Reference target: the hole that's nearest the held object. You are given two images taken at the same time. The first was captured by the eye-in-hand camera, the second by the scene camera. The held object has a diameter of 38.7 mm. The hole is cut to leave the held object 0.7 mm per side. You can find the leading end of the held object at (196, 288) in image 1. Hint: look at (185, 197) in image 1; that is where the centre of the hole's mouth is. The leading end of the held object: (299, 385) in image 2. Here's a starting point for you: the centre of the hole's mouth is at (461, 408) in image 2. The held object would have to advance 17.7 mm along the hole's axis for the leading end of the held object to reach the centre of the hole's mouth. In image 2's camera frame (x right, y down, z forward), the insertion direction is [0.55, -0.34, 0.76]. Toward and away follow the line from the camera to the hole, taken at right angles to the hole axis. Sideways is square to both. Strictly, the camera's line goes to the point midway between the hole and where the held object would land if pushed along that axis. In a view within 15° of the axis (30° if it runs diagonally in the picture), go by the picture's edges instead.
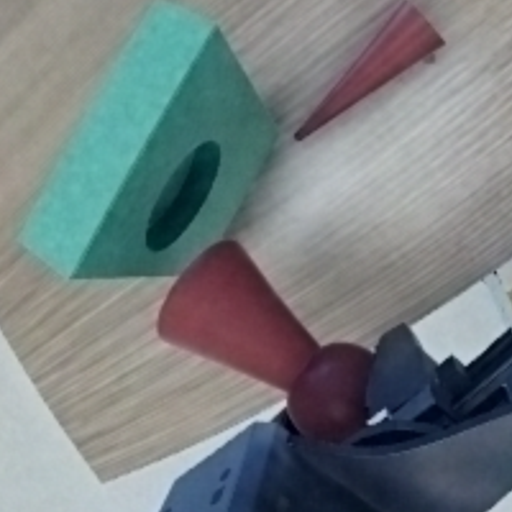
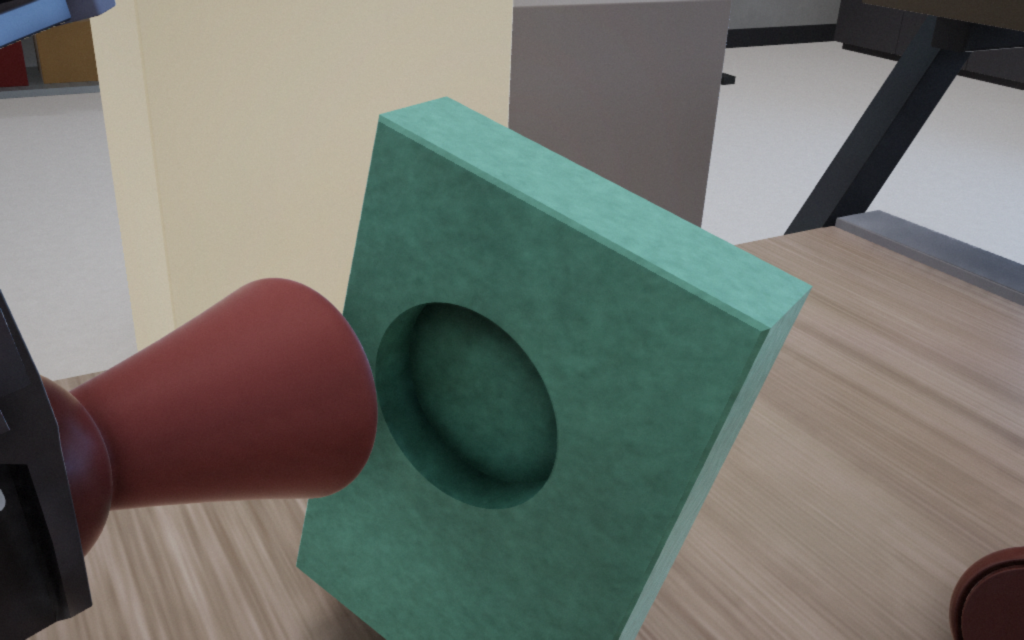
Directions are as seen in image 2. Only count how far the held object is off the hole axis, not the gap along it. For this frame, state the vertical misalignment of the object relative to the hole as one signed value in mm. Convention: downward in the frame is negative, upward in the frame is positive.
+18 mm
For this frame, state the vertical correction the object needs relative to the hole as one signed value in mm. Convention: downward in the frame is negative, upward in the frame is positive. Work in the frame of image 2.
-18 mm
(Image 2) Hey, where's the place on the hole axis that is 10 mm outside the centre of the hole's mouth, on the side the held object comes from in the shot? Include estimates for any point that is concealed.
(426, 432)
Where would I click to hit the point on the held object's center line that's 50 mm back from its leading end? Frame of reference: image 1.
(330, 384)
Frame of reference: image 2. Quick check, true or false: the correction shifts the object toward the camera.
True
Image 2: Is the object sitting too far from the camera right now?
Yes
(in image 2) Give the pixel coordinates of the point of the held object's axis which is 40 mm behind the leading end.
(88, 461)
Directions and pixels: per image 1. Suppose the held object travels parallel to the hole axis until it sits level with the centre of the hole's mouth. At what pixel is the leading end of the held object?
(150, 258)
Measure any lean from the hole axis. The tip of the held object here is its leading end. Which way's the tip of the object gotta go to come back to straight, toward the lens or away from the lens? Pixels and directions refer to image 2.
Toward
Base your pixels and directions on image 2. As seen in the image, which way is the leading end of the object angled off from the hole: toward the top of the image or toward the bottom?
bottom
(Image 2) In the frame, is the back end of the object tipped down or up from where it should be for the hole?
up
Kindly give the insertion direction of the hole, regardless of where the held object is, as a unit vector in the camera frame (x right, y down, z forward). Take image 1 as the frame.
[-0.83, -0.47, 0.30]
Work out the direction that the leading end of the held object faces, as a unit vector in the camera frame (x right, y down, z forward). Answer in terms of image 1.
[-0.77, -0.48, 0.42]
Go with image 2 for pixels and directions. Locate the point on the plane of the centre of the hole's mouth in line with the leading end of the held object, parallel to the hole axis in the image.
(367, 348)
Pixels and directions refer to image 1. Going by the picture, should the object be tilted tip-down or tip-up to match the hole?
tip-down
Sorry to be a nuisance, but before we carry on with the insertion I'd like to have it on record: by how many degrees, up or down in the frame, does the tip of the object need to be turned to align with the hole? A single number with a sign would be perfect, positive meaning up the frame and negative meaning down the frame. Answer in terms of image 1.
-3.7°
